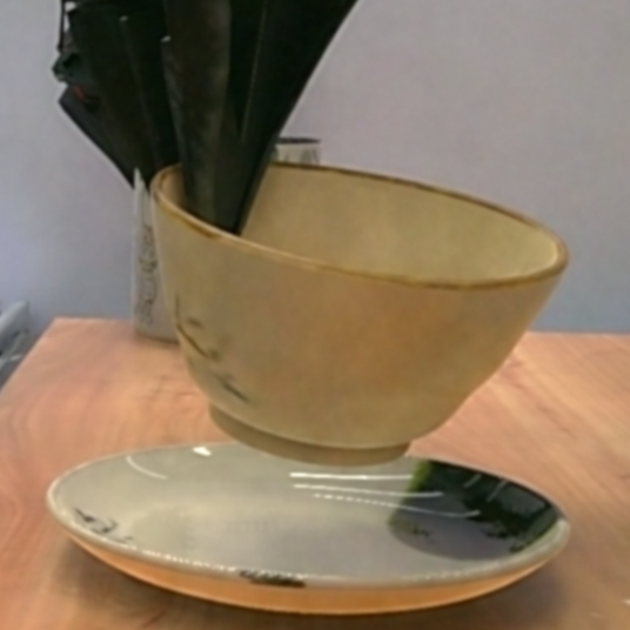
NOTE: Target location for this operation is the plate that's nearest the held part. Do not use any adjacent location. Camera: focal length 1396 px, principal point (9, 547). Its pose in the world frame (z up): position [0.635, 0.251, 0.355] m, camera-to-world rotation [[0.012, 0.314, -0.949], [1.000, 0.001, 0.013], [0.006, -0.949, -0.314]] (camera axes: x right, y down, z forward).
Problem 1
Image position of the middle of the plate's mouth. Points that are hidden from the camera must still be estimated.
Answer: (299, 501)

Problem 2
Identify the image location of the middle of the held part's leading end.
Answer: (307, 426)

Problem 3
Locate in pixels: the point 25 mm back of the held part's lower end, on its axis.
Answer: (325, 345)

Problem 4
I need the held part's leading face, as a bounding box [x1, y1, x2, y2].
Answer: [207, 387, 410, 469]

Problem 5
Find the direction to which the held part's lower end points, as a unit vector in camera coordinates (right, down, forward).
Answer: [-0.10, 0.88, 0.47]

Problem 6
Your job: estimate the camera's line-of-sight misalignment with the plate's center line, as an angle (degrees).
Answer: 74.0

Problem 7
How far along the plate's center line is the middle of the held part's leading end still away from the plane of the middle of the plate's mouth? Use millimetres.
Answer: 23.6 mm

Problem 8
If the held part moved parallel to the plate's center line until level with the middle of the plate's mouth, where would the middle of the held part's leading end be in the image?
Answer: (302, 503)

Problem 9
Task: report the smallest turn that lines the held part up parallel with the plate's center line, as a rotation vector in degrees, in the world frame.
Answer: [5, -10, 0]

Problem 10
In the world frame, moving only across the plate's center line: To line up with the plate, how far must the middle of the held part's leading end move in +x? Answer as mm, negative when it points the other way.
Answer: -1.7

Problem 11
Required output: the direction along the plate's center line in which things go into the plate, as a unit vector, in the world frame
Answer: [0.00, 0.00, -1.00]

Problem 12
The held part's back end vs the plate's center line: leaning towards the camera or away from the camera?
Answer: Towards

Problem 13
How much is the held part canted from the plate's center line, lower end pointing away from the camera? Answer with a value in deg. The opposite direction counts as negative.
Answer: 8.4

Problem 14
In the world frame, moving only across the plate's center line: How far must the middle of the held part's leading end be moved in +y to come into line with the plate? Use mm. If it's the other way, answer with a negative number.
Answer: -0.4
